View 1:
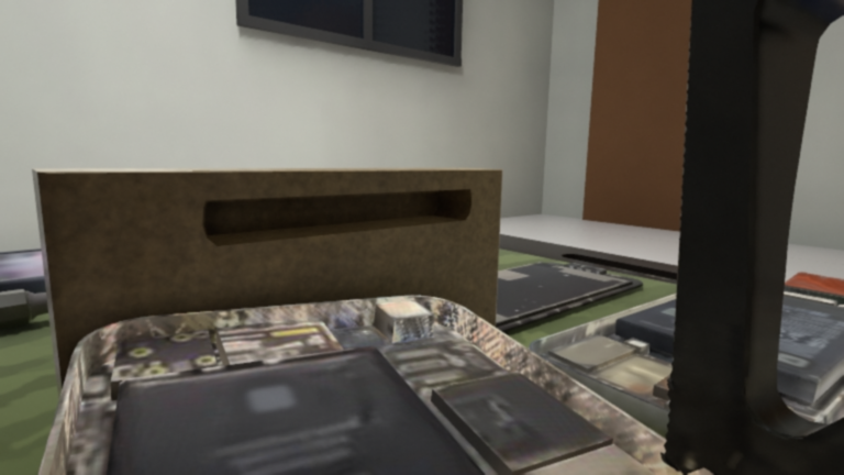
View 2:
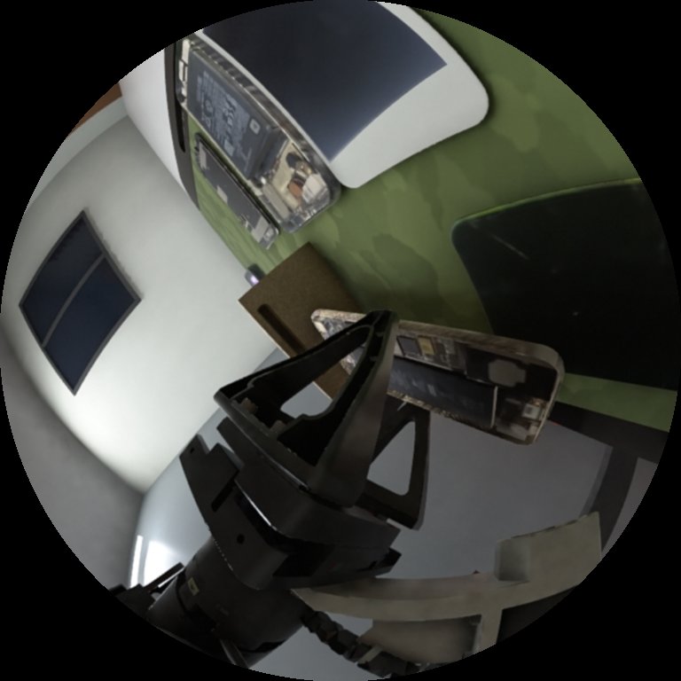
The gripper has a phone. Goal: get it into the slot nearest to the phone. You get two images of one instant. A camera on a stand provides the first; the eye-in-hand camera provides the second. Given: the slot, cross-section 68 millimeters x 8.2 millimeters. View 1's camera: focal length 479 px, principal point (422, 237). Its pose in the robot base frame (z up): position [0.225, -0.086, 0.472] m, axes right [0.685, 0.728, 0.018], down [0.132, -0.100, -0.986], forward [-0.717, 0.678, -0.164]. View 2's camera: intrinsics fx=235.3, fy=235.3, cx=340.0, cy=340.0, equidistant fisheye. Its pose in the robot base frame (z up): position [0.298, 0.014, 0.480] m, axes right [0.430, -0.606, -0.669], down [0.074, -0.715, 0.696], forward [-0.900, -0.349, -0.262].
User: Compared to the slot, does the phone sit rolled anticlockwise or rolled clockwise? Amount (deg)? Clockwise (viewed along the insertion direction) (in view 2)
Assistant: clockwise, 3°

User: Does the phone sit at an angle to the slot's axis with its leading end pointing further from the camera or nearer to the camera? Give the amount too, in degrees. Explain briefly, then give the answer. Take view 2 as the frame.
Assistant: Leading end at (333, 345)
50 mm back along its center line: (387, 362)
If it were straight, that would be at (373, 357)
The difference has a component of 16.1 px further from the camera
At about 1.44 px/mm, that's 16.1 / 1.44 = 11.2 mm
Its back end leans asin(11.2 / 50) = 13° that way, so its leading end points nearer to the camera
Answer: nearer, 13°

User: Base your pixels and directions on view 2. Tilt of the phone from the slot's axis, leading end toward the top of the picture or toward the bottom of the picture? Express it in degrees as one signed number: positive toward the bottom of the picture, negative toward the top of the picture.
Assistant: -1

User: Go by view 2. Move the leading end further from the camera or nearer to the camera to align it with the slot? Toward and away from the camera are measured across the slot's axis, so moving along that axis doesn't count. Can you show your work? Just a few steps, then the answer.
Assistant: View 2: leading end at (333, 345), slot at (293, 342)
View 1: leading end at (293, 317), slot at (365, 212)
Let g be the gap along the axis, d the offset away from view 2's camera, and s the offset downward in view 2
s ≈ -6.4 mm
In view 2 it looks 26.7 mm out along the axis: 0.29 g + 0.95 d + 0.06 s = 26.7
In view 1 it looks -10.0 mm out along the axis: 0.57 g - 0.63 d - 0.52 s = -10.0
Solving: g = 6.1 mm, d = 26.7 mm
Answer: nearer

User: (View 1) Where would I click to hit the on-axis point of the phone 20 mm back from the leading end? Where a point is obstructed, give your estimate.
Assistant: (327, 368)

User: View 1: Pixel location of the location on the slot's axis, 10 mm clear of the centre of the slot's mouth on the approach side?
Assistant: (393, 217)

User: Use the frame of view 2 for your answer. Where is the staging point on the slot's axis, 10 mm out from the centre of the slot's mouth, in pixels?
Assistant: (297, 343)

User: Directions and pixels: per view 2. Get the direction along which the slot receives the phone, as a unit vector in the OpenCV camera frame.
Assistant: [-0.45, -0.10, 0.89]

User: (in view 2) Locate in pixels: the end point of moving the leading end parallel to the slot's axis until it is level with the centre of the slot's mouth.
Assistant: (329, 344)

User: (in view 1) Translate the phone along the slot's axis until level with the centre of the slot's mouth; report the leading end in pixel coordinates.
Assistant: (279, 310)

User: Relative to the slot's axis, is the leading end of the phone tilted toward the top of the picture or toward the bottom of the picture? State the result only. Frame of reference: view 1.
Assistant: up

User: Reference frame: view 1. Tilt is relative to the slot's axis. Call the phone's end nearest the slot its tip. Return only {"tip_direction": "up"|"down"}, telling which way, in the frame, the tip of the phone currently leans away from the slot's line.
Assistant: {"tip_direction": "up"}
